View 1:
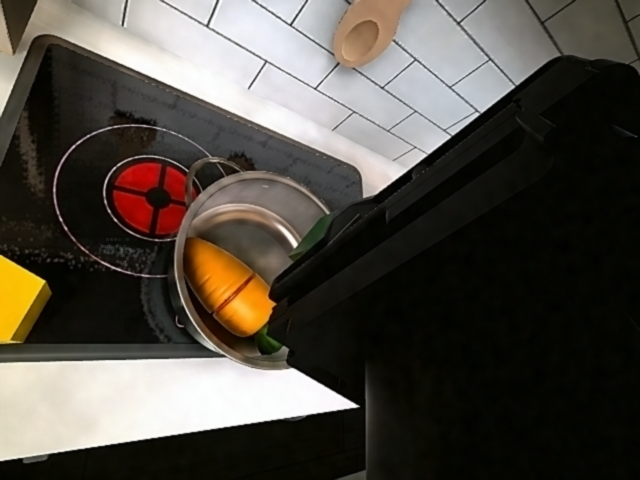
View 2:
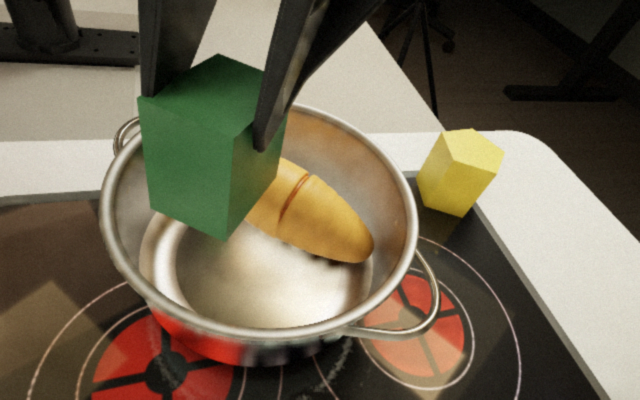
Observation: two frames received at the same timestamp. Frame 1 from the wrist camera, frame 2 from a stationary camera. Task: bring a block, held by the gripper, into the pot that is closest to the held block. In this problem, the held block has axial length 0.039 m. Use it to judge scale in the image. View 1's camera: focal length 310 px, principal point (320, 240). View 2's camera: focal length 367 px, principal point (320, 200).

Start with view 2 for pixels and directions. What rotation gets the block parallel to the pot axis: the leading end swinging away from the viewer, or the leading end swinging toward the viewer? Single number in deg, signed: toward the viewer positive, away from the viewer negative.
-5.1

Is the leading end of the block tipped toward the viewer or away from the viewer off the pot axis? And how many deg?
Toward, 5.1°

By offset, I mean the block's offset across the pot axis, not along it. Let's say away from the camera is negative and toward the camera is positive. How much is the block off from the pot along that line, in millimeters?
+13.1 mm

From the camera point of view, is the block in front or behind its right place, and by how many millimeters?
In front, 13.1 mm

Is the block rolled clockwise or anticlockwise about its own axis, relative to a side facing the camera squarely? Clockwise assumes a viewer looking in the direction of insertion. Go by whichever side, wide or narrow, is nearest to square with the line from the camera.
Clockwise

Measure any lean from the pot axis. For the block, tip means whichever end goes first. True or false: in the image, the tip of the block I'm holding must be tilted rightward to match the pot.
True

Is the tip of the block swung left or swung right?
It's swung left.
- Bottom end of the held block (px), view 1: (318, 251)
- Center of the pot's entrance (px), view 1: (281, 262)
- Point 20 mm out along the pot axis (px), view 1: (299, 255)
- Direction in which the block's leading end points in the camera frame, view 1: [-0.55, 0.20, 0.81]
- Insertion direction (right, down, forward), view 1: [-0.59, 0.27, 0.76]
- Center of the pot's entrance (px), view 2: (272, 186)
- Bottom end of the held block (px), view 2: (219, 191)
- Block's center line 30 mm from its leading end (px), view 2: (223, 116)
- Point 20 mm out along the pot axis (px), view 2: (278, 148)
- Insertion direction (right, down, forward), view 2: [-0.20, 0.65, 0.74]
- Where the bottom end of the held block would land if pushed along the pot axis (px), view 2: (219, 208)
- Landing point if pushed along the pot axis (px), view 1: (310, 254)

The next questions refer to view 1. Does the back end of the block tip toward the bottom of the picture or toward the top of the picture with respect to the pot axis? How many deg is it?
Down, 2.7°
